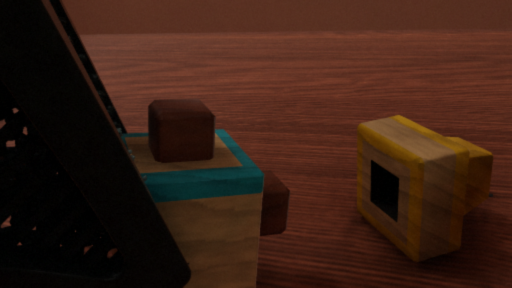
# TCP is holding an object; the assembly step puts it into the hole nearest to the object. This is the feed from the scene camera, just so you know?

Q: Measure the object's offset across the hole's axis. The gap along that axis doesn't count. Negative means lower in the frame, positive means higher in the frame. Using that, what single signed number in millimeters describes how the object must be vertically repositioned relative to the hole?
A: -4.1 mm

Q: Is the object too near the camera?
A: Yes

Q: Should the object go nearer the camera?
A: No

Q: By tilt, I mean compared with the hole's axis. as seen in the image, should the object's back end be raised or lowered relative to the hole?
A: it should be lowered.

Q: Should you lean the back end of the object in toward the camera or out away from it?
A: away

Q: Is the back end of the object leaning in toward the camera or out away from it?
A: toward
